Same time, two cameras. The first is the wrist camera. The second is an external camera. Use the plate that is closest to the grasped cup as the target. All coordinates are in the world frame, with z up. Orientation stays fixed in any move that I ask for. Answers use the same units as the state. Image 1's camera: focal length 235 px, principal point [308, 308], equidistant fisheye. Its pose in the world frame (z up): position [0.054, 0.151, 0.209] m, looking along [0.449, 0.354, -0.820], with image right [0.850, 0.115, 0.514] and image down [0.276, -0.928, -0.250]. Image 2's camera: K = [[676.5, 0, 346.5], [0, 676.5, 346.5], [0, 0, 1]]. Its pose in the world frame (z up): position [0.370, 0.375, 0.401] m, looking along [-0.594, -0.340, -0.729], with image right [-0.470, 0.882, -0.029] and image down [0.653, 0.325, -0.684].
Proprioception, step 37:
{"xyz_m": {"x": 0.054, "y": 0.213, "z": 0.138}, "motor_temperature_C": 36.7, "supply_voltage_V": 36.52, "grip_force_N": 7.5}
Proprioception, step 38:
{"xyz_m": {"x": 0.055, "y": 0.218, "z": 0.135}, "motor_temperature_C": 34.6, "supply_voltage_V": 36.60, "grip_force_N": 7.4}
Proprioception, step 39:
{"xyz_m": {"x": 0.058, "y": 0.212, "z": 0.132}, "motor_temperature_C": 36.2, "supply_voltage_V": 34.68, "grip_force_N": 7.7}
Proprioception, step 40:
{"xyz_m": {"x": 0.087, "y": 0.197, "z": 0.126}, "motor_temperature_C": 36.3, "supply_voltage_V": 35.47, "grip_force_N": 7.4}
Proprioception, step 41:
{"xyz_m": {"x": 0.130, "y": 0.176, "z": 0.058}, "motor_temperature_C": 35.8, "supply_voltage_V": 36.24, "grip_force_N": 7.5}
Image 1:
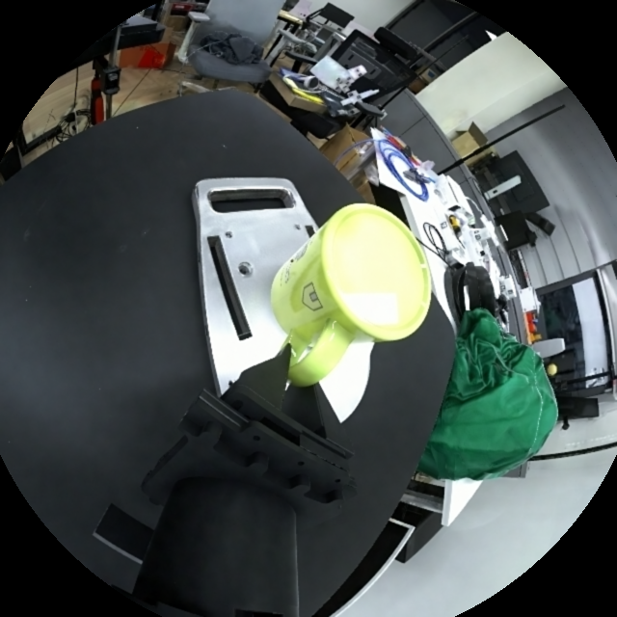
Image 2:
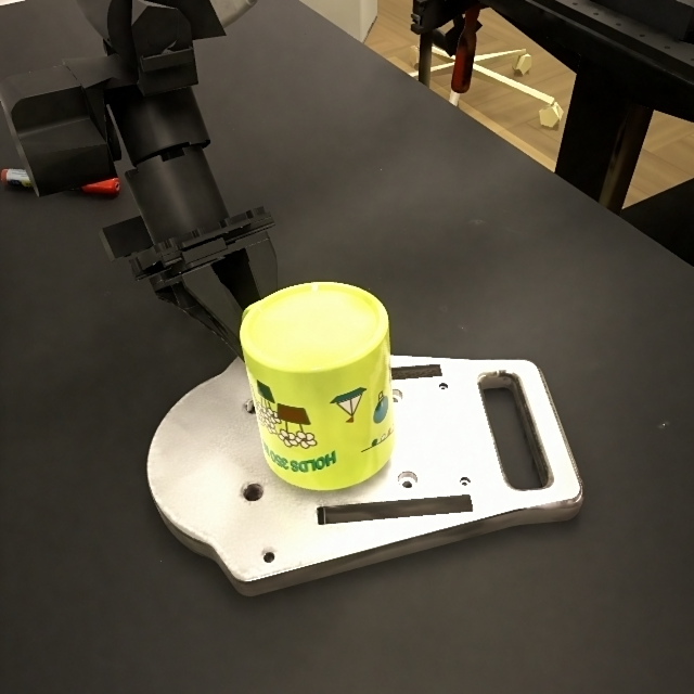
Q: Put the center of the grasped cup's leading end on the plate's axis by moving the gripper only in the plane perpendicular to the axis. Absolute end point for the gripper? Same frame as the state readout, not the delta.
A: {"x": 0.110, "y": 0.185, "z": 0.058}
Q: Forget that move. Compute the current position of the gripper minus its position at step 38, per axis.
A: {"x": 0.075, "y": -0.042, "z": -0.077}
